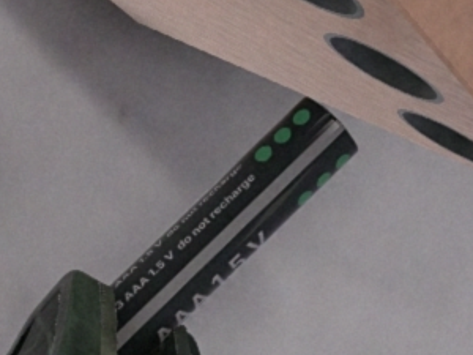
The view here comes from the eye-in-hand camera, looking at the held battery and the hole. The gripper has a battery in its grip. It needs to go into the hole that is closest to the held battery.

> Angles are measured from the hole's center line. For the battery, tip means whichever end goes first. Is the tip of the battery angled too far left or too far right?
Too far right

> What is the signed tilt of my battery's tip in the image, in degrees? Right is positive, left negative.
16°

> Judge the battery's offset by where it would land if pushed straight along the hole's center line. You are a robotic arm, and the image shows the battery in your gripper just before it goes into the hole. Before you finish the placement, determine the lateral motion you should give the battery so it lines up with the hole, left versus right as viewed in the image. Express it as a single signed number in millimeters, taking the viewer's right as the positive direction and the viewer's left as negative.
+2.2 mm

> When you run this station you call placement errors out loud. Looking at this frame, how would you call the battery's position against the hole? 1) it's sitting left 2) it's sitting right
1

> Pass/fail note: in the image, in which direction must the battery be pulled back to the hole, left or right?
Right

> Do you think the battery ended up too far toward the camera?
No

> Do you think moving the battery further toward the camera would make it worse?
No
